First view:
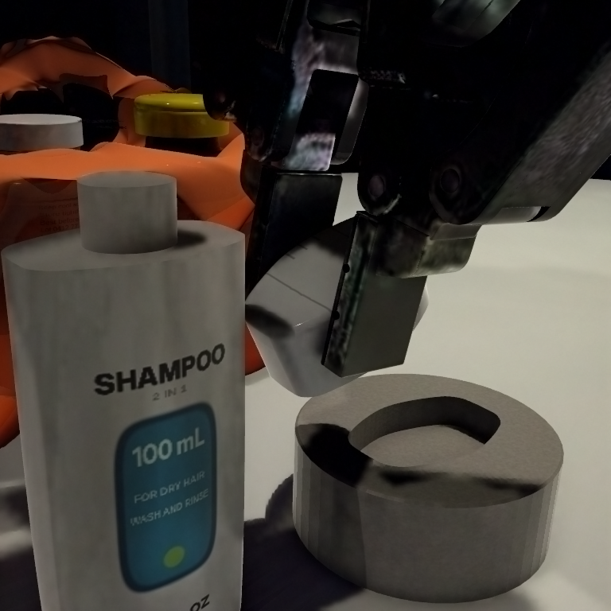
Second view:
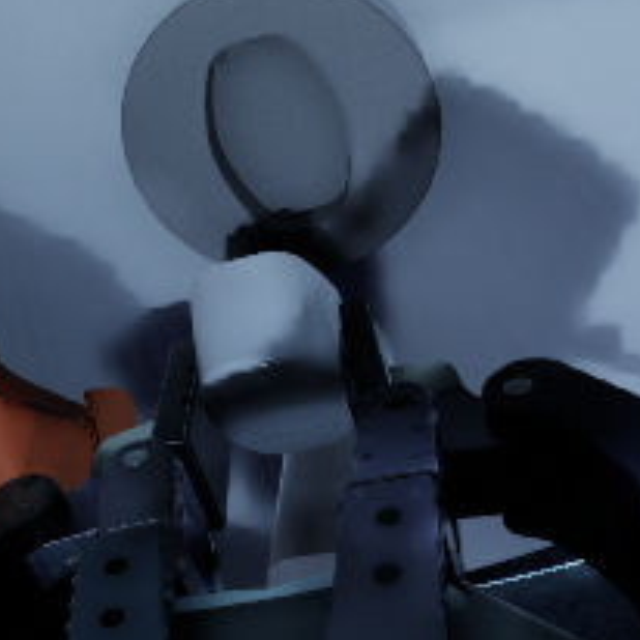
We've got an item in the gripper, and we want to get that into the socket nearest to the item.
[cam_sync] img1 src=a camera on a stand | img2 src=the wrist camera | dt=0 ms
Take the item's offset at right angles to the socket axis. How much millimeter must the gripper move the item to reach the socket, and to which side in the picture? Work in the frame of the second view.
5.9 mm to the left

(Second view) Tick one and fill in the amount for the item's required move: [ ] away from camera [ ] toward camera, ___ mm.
Toward camera, 26.6 mm

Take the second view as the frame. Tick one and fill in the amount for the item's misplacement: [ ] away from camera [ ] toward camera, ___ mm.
Away from camera, 26.6 mm

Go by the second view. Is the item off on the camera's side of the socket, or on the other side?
the other side

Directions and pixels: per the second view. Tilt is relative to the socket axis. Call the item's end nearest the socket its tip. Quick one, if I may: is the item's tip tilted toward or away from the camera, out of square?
Toward

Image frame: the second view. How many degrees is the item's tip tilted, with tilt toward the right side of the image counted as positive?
-17°

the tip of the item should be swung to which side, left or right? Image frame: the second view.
right
